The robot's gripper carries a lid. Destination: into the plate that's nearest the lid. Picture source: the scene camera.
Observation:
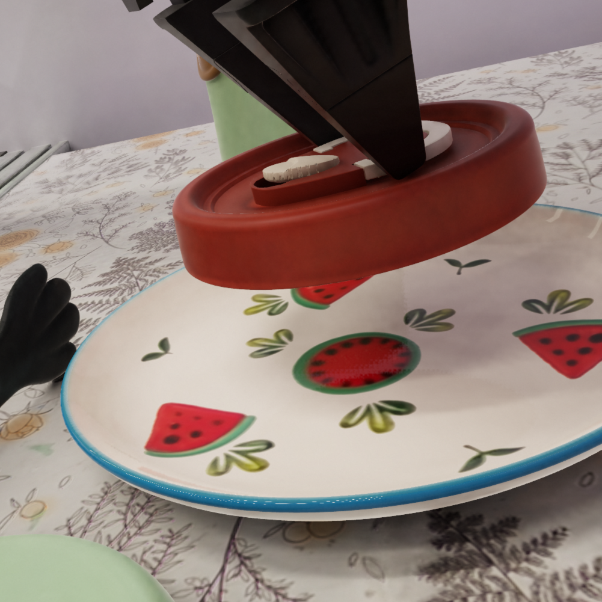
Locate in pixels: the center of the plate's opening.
x=360, y=309
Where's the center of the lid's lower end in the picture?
x=356, y=212
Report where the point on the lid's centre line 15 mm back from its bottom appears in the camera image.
x=346, y=169
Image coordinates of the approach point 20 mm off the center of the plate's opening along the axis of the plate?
x=350, y=254
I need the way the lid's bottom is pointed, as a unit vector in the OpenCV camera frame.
[0.27, 0.90, 0.35]
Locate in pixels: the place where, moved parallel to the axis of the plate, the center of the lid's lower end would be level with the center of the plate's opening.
x=371, y=297
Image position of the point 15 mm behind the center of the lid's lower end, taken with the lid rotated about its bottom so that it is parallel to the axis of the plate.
x=348, y=168
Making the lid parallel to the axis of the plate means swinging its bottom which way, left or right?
left
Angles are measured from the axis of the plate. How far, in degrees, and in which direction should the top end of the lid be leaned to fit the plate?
3° to the right
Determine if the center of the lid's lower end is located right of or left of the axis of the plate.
right
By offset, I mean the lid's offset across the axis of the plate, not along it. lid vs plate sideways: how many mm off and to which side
4.2 mm, right
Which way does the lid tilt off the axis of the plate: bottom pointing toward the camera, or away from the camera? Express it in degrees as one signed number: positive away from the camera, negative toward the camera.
-1
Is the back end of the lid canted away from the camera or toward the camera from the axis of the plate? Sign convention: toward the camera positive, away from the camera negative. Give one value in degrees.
-1
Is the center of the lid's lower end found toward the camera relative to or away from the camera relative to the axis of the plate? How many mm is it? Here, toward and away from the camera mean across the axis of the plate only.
8.5 mm away
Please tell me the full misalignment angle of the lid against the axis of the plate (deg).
3
